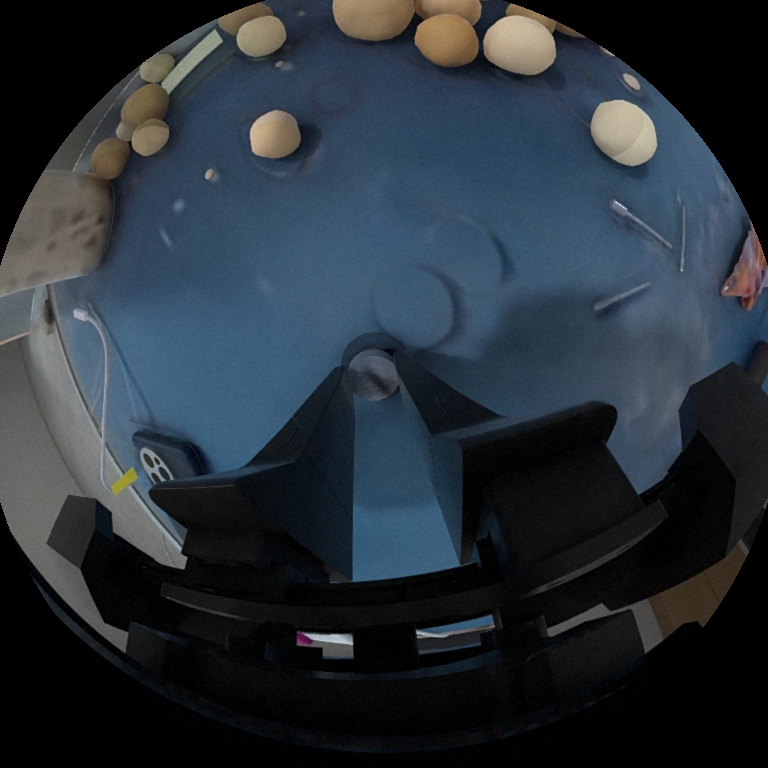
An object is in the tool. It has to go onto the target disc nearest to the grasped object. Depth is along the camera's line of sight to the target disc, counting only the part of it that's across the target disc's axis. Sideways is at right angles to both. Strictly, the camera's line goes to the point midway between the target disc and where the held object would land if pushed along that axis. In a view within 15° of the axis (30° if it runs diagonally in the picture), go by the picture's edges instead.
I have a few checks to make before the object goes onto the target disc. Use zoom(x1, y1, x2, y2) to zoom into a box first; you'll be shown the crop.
zoom(320, 290, 450, 420)
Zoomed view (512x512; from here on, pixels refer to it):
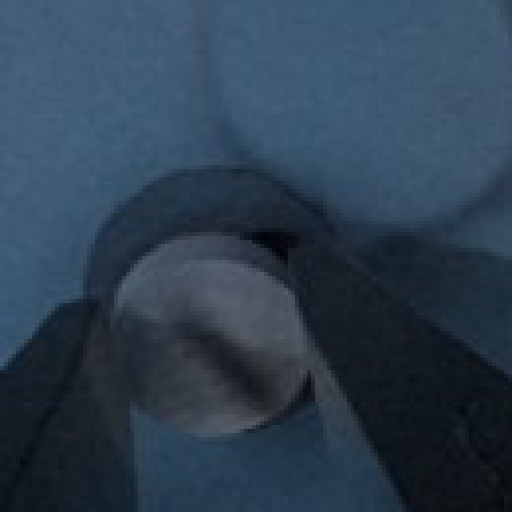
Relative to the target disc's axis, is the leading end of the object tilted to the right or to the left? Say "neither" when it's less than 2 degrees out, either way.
Left
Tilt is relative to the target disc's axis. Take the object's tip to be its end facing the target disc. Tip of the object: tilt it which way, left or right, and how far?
16° to the right
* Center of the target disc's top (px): (215, 306)
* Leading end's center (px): (209, 322)
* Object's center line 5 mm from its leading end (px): (210, 347)
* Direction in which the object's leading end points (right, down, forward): [-0.06, -0.52, 0.85]
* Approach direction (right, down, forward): [0.15, -0.35, 0.92]
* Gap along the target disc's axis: 6 mm
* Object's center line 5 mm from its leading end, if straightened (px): (200, 338)
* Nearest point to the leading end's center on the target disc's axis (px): (205, 322)
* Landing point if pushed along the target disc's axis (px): (219, 306)
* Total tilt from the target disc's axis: 16 degrees
